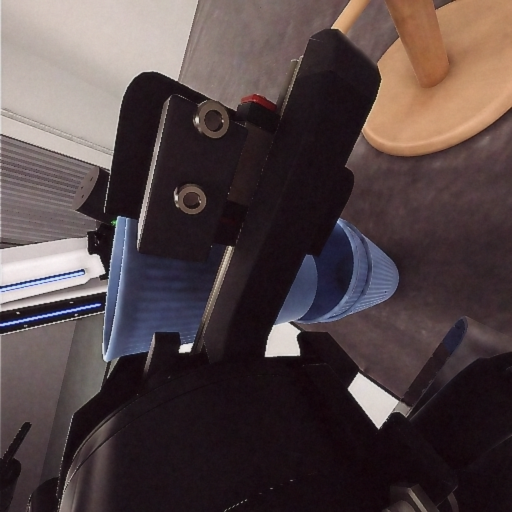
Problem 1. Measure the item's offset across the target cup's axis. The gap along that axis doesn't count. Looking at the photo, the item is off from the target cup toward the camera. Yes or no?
No

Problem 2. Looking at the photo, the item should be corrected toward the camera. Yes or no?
Yes

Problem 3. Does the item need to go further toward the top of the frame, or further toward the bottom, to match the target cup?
Further toward the top

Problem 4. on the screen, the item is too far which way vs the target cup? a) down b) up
a

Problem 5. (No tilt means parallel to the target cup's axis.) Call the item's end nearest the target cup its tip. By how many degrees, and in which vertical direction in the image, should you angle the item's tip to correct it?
2° down

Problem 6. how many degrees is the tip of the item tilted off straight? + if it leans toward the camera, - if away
+11°

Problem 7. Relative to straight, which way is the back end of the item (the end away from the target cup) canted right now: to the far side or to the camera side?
Far side
